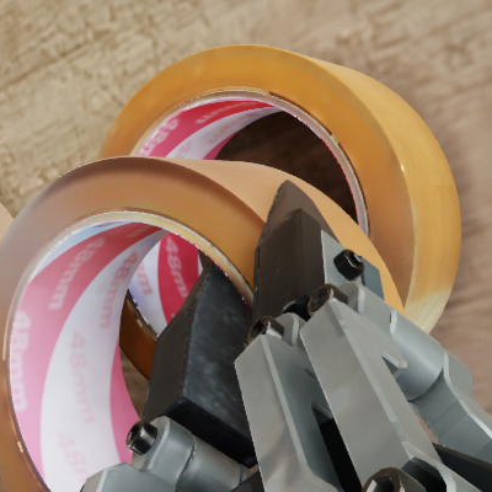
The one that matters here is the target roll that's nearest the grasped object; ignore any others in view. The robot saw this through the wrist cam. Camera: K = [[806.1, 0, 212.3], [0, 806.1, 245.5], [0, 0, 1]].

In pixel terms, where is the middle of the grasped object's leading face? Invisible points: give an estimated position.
[227, 354]
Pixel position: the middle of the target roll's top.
[228, 238]
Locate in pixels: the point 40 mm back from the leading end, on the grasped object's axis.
[135, 384]
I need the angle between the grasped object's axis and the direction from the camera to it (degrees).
34°
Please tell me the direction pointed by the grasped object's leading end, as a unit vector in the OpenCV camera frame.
[0.54, -0.06, 0.84]
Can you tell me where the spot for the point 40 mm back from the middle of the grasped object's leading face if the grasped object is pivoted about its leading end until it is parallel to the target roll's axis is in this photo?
[137, 387]
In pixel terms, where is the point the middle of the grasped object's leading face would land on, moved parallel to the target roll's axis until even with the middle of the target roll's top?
[234, 351]
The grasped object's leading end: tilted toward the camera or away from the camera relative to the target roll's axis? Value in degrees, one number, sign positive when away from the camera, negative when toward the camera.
-1
